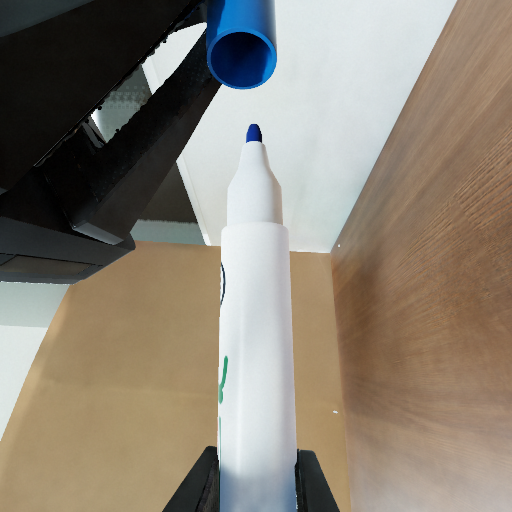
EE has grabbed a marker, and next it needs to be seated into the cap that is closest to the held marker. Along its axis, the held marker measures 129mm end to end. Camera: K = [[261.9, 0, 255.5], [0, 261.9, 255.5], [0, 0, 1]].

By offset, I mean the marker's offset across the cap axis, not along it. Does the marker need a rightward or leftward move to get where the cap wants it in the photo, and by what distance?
Leftward, 3 mm
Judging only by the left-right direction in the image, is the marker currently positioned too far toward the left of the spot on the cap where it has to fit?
No
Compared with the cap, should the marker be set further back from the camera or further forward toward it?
Further forward
